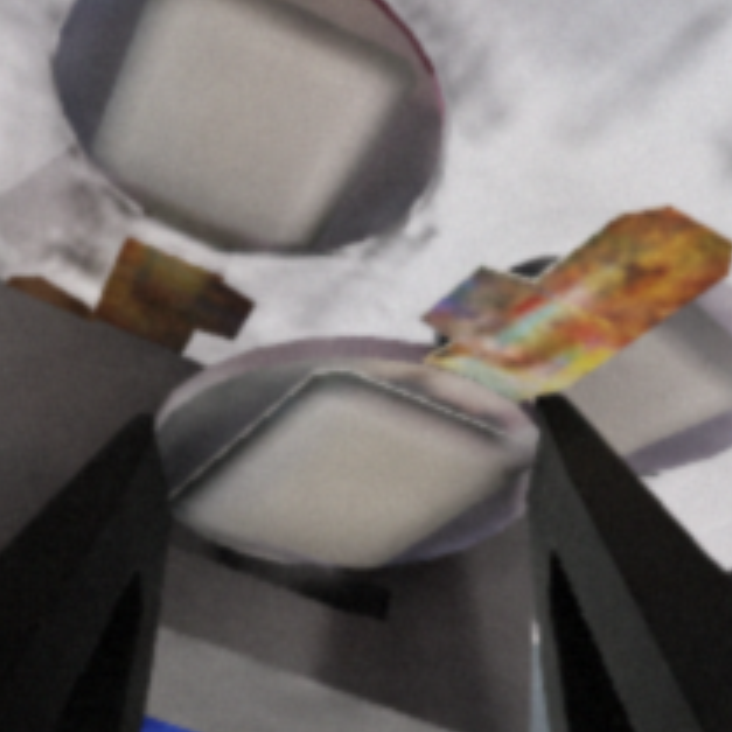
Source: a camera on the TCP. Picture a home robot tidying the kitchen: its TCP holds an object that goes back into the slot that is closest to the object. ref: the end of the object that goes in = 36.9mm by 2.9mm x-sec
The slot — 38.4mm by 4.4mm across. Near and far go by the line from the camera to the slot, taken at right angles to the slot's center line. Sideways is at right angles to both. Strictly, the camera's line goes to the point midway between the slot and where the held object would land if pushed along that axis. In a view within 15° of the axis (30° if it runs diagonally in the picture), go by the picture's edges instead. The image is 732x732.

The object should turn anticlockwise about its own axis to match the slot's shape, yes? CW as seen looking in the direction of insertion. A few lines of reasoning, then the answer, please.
Across its leading end, its midline runs from (192, 527) to (303, 560)
Matched to the slot, that would run from (194, 518) to (302, 569)
So it's rolled about 9° anticlockwise
Final answer: No
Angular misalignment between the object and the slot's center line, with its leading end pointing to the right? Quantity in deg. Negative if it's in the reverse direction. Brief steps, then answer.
Leading end at (249, 544)
50 mm back along its center line: (527, 336)
If it were straight, that would be at (462, 310)
The difference has a component of 66.4 px to the right
At about 11.61 px/mm, that's 66.4 / 11.61 = 5.7 mm
Its tail end leans asin(5.7 / 50) = 7° that way, so its leading end points to the left
Final answer: -7
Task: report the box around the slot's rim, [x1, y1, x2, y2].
[84, 477, 391, 620]
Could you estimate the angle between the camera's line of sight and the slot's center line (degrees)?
30
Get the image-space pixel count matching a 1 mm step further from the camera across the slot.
8.0
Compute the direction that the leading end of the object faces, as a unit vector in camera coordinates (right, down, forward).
[-0.58, 0.60, 0.55]
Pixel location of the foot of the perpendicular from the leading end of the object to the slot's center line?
(250, 545)
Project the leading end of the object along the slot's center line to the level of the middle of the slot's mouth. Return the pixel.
(242, 552)
